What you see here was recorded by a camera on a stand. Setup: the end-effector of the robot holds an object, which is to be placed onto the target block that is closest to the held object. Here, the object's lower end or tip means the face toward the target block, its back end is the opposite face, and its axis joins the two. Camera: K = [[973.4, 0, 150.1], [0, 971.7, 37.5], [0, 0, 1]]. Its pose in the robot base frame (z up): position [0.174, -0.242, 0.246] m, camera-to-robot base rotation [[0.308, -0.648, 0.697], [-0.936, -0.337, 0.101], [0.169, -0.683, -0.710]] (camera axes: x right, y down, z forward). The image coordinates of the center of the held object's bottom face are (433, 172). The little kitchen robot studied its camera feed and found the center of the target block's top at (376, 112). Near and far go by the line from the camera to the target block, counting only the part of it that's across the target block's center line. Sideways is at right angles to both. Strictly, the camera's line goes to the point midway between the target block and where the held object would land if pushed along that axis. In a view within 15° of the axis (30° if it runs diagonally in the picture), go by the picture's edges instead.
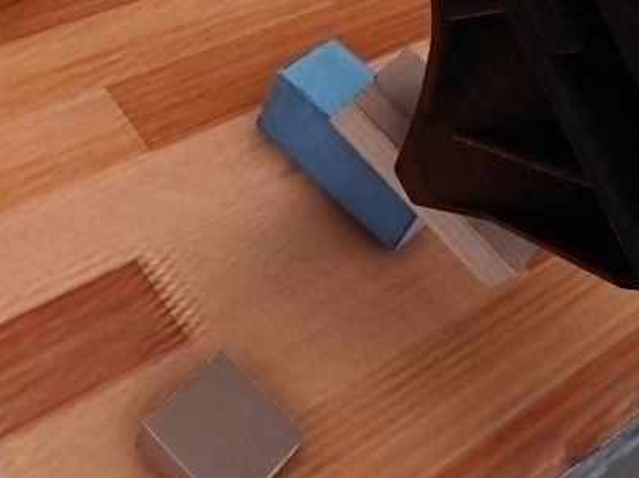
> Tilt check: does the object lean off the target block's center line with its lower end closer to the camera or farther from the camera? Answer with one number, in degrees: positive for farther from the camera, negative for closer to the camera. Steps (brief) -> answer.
Lower end at (433, 172)
10 mm back along its center line: (452, 160)
If it were straight, that would be at (447, 150)
The difference has a component of 4.7 px closer to the camera
At about 2.65 px/mm, that's 4.7 / 2.65 = 1.8 mm
Its back end leans asin(1.8 / 10) = 10° that way, so its lower end points farther from the camera
Final answer: 10
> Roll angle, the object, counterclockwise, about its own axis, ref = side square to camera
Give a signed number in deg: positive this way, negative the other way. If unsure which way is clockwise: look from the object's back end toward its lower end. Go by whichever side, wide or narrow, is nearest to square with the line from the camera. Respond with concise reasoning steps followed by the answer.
Across its lower end, its midline runs from (356, 92) to (512, 255)
Square to the camera, that would run from (370, 82) to (499, 268)
So it's rolled about 12° counterclockwise
Final answer: 12
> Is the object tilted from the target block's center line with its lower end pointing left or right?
Left
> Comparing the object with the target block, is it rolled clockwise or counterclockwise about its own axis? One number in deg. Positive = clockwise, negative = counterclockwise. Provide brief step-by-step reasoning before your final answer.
Across its lower end, its midline runs from (356, 92) to (512, 255)
Matched to the target block, that would run from (363, 87) to (506, 261)
So it's rolled about 6° counterclockwise
Final answer: -6
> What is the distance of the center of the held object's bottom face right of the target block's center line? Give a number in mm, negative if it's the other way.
22.2
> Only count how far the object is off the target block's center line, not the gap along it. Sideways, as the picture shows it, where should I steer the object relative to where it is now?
Further left
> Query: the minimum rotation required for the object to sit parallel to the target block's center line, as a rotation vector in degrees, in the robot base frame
[-11, 13, 0]
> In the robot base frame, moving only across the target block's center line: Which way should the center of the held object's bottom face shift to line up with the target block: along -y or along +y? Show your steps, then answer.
Move right ≈ -22.2 mm, along [-0.24, -0.97, 0.00]
Move farther from the camera ≈ 24.8 mm, along [0.97, -0.24, 0.00]
y: -22.2 × -0.97 + 24.8 × -0.24 = 15.6 mm
Final answer: +y
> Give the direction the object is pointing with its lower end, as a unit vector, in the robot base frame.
[0.23, 0.19, -0.96]
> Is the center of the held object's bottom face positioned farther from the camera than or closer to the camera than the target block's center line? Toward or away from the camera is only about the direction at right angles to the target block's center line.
Closer
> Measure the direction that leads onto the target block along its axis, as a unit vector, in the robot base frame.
[0.00, 0.00, -1.00]
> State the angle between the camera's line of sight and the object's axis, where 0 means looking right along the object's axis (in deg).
37°
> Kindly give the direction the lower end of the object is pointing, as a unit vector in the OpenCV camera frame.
[-0.26, 0.44, 0.86]
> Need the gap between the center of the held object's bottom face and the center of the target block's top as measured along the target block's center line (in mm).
15.0 mm
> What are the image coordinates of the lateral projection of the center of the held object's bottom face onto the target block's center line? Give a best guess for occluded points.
(393, 80)
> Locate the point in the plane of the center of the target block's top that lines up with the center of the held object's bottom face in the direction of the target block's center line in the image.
(413, 203)
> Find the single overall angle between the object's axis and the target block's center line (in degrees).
17°
